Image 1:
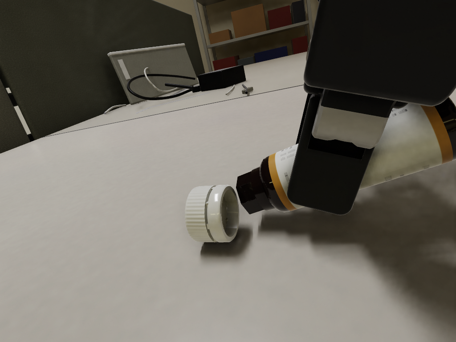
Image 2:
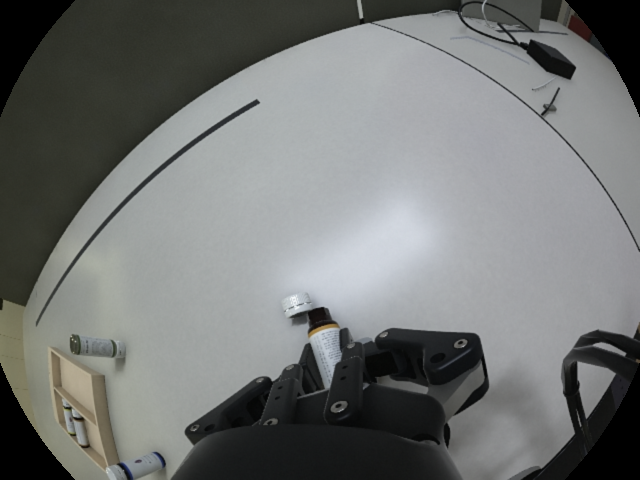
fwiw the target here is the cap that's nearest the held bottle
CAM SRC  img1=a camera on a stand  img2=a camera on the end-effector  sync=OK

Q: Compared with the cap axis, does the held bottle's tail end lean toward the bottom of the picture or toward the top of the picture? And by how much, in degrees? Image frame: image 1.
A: Up, 15°
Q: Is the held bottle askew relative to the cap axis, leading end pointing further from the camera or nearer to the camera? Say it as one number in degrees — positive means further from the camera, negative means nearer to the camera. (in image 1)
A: 7
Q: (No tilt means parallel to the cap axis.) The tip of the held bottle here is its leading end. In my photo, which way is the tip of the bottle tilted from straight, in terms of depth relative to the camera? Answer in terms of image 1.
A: Away from the camera
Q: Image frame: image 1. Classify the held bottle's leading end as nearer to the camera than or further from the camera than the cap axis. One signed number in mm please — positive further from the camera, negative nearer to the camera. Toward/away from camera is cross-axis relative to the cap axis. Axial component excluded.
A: 11.0
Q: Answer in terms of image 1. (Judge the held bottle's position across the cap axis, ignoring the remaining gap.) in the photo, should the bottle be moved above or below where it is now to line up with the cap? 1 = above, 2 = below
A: 2
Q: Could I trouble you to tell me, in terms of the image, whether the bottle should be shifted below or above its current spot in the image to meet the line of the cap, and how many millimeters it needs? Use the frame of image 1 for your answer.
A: Below, 7.1 mm
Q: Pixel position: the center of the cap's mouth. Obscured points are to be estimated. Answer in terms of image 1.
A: [230, 213]
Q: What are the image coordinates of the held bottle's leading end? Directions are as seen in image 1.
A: [246, 195]
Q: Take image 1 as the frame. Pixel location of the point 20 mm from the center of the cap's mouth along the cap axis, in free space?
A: [280, 211]
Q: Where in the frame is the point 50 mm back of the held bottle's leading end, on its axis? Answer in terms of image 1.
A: [367, 151]
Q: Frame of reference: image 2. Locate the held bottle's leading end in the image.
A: [317, 312]
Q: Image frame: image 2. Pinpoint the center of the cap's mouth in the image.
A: [300, 314]
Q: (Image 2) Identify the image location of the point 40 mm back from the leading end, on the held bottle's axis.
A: [334, 360]
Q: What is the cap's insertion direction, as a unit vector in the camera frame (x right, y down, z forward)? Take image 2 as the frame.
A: [-0.34, -0.85, 0.41]
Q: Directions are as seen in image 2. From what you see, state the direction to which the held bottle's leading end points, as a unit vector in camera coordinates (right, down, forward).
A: [-0.30, -0.69, 0.66]
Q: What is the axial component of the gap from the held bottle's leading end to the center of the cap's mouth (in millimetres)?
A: 3.6 mm
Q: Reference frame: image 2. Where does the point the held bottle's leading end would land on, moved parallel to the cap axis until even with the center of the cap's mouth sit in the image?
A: [315, 308]
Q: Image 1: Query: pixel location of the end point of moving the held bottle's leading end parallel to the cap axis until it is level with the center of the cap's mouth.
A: [238, 195]
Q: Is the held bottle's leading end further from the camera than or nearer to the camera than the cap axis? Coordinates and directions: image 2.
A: Nearer
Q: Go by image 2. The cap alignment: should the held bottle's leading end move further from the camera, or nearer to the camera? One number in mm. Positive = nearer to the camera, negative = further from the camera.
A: -3.5
